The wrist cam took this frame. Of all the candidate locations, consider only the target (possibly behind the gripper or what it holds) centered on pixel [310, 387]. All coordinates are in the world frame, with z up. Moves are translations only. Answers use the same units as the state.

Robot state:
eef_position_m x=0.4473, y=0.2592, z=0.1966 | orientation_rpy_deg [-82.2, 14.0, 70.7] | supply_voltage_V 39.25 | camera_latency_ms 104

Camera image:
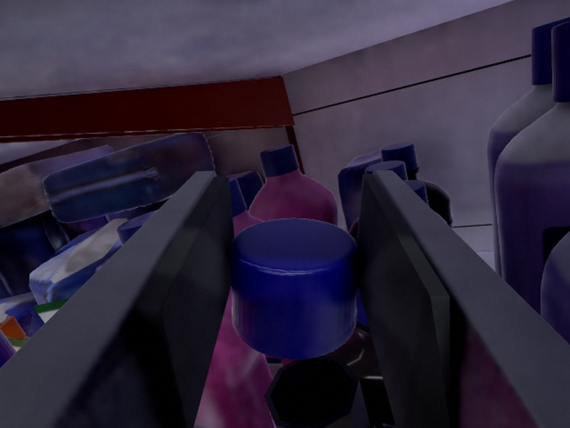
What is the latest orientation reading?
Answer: [-82.2, 14.0, 70.7]

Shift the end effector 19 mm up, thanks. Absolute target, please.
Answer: x=0.4473, y=0.2592, z=0.2156
